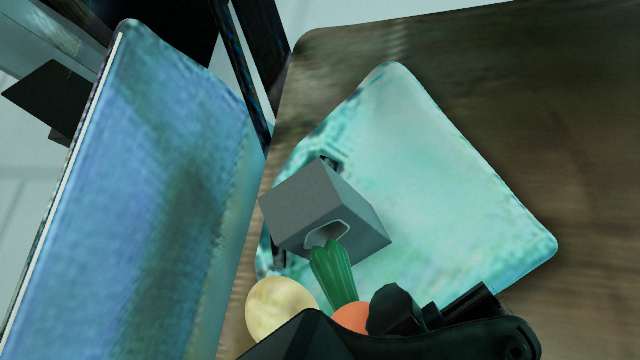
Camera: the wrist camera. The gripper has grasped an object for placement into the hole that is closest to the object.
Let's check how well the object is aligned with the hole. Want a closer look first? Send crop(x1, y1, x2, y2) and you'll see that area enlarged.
crop(240, 190, 410, 360)
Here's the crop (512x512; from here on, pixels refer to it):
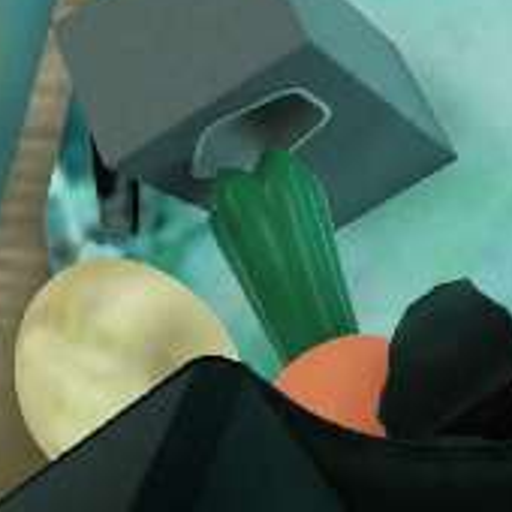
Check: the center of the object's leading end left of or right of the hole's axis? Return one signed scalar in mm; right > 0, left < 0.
-3.4
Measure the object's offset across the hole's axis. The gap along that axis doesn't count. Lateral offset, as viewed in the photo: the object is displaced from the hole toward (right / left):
Left
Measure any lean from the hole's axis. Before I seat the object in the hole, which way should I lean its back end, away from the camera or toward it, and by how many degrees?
Away from the camera, by 10 degrees.
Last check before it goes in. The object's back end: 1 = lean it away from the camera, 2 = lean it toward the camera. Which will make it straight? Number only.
1
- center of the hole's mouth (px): (259, 135)
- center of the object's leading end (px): (252, 176)
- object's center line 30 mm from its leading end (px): (328, 351)
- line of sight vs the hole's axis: 65°
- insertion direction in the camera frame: [-0.37, -0.76, 0.53]
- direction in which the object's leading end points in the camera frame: [-0.33, -0.67, 0.67]
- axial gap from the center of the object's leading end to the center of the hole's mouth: 5.6 mm
